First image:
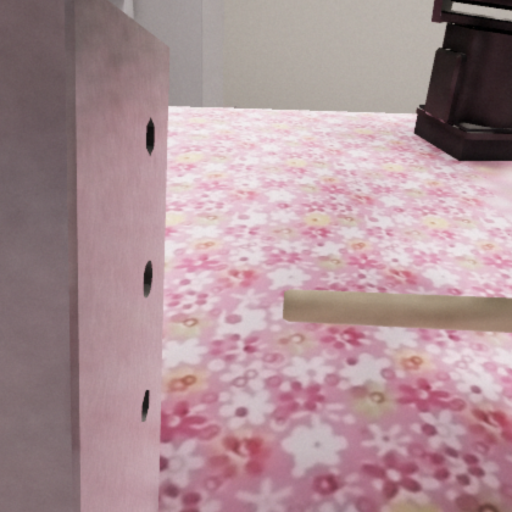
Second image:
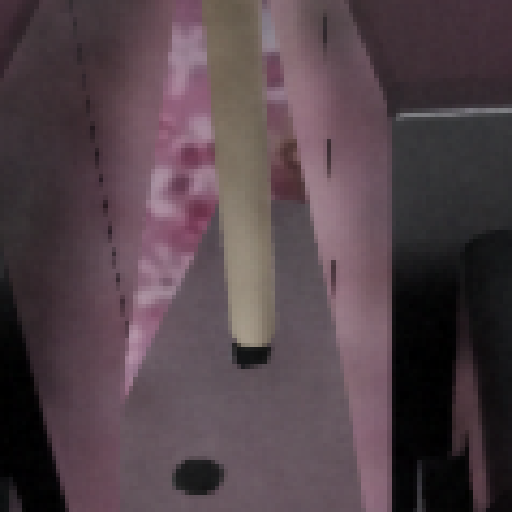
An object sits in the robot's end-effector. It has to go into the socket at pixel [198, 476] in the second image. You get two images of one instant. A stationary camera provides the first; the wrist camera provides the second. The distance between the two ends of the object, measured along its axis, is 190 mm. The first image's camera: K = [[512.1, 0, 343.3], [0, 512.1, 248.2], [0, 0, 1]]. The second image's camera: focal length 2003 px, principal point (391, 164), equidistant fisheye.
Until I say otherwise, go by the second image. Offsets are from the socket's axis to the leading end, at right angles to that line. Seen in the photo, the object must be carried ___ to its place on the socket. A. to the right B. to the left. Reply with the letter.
B

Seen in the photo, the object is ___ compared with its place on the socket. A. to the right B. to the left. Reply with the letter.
A

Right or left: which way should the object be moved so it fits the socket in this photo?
left

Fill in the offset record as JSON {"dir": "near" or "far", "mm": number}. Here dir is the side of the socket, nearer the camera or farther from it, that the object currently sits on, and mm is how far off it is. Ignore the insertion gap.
{"dir": "near", "mm": 2.1}
